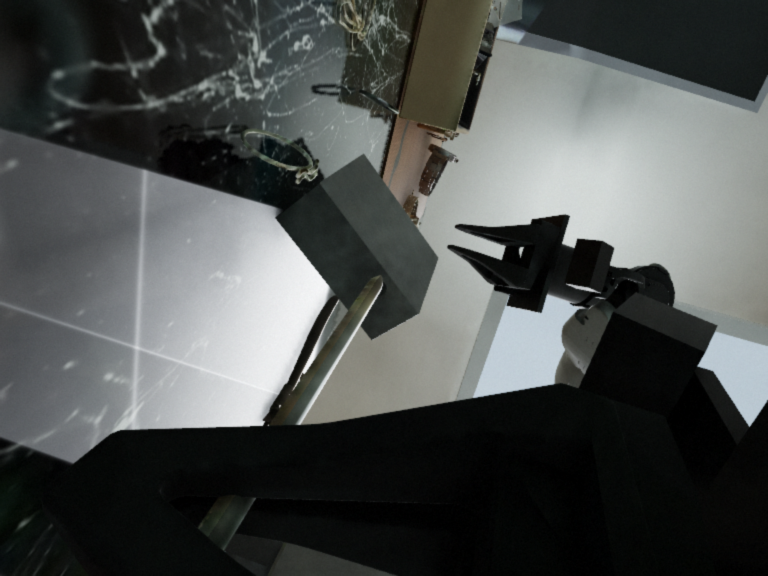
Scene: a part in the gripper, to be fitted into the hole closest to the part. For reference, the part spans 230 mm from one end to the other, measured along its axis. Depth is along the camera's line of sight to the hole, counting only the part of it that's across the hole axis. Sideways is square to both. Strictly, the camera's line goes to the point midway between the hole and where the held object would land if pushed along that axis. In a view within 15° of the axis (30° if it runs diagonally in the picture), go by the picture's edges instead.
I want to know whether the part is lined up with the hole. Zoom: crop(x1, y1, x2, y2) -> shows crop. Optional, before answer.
crop(320, 220, 420, 320)
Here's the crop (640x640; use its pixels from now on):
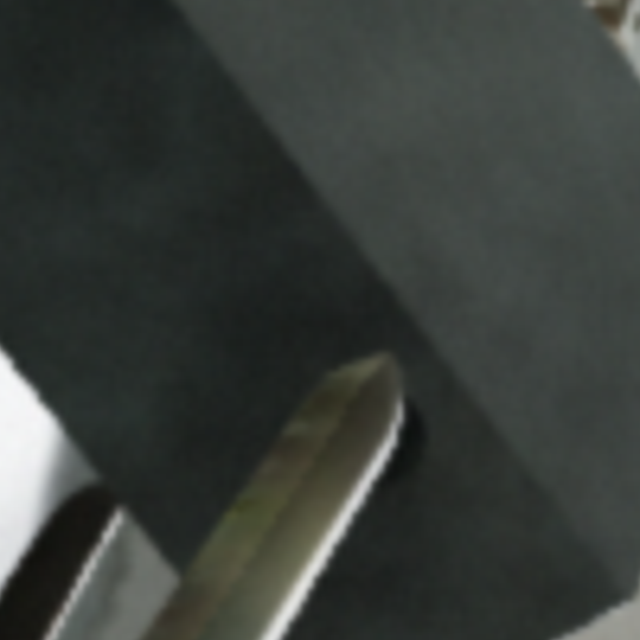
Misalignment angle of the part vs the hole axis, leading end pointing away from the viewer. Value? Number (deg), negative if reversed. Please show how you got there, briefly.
If it were straight, the part would be seen about 27° from end-on
It's seen about 24° from end-on
Its tail end leans 27 - 24 = 3° toward the viewer, so its leading end points away from the viewer
=> +3
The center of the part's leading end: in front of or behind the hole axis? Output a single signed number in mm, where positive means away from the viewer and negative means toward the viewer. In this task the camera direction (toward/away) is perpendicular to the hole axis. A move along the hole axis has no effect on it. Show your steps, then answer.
Leading end at [387, 361], hole at [370, 434]
Gap along the axis ≈ 4.9 mm
Pushed straight in, it lands at [408, 326]
Its miss has a component of 112.2 px toward the viewer
Scale that way ≈ 16.11 px/mm
Offset = 112.2 / 16.11 = 7.0 mm
=> -7.0
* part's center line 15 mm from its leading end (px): [321, 469]
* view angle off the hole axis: 29°
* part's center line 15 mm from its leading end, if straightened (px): [316, 482]
